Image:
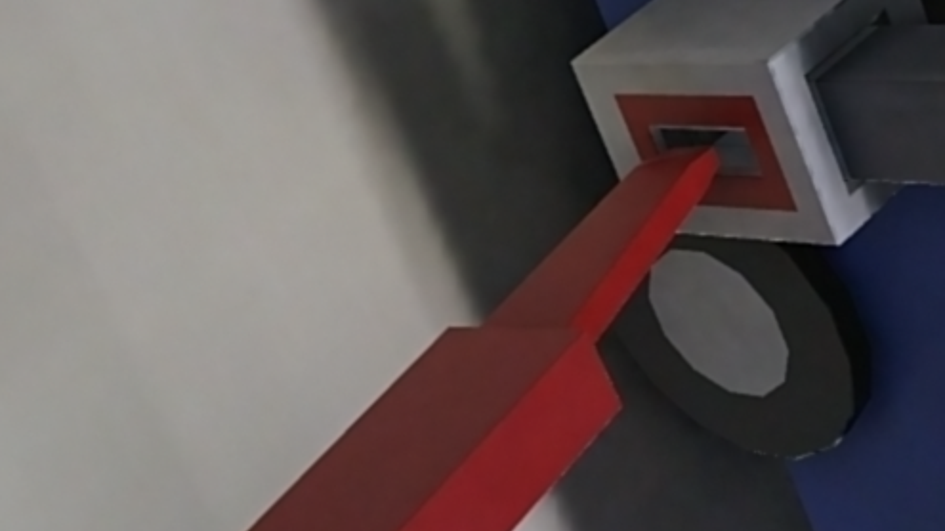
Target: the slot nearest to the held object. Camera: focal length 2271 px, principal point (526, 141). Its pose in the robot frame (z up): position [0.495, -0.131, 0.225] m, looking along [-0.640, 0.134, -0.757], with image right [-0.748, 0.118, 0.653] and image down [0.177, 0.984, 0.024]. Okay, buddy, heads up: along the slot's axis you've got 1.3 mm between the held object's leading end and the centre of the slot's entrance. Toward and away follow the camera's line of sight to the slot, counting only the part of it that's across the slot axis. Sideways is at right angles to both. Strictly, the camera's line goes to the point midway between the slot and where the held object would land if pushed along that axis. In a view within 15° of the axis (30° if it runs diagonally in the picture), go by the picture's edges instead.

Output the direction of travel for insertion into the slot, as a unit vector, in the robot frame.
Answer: [-0.94, -0.33, 0.00]
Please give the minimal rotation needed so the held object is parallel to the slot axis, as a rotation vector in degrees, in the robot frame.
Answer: [-2, 7, -3]
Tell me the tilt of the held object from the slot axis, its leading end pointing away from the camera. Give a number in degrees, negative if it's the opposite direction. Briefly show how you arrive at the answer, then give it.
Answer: If it were straight, the held object would be seen about 53° from end-on
It's seen about 48° from end-on
Its back end leans 53 - 48 = 5° toward the camera, so its leading end points away from the camera
Final answer: 5
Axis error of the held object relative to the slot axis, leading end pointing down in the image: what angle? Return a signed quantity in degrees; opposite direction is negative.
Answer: -6
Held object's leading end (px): (695, 154)
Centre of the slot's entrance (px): (704, 151)
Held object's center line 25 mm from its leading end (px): (565, 290)
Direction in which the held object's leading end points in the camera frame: [0.56, -0.54, 0.63]
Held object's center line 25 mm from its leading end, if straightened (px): (539, 278)
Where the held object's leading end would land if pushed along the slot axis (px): (702, 148)
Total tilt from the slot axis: 8°
